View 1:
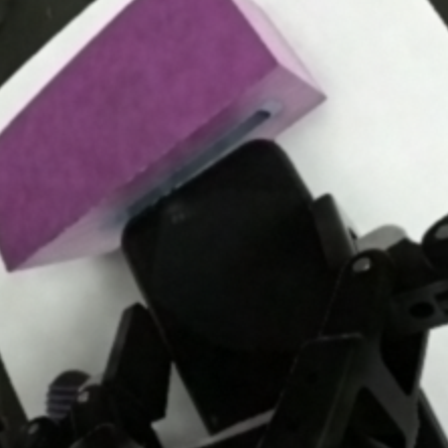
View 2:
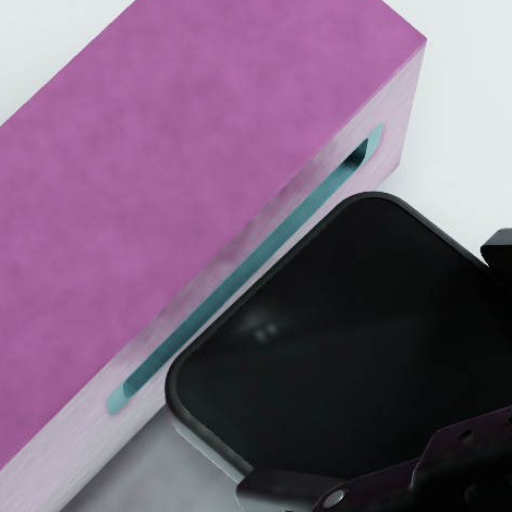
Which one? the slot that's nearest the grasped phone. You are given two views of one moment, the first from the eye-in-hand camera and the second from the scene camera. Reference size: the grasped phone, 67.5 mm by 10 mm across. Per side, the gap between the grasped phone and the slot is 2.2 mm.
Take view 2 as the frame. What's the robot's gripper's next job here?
Tilt the grasped phone's rear end 2 degrees toward the bottom of the picture and 6 degrees further from the camera, pivoting on its leading end. Roll it 7 degrees anticlockwise, as seen from its rear end. Then push it straight in.
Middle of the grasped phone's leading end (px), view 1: [191, 183]
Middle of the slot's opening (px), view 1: [185, 172]
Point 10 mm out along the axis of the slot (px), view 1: [199, 197]
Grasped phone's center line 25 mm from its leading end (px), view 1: [223, 245]
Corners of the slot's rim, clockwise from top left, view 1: [104, 224], [260, 109], [274, 114], [126, 221]
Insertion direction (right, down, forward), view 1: [-0.48, -0.81, 0.33]
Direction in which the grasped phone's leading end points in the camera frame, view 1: [-0.42, -0.79, 0.44]
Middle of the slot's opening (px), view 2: [248, 268]
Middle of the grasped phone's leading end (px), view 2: [259, 286]
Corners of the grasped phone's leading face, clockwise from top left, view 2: [160, 369], [354, 185], [351, 209], [161, 390]
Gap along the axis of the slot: 3.9 mm
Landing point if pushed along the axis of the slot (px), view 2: [245, 273]
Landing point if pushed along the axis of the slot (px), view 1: [185, 173]
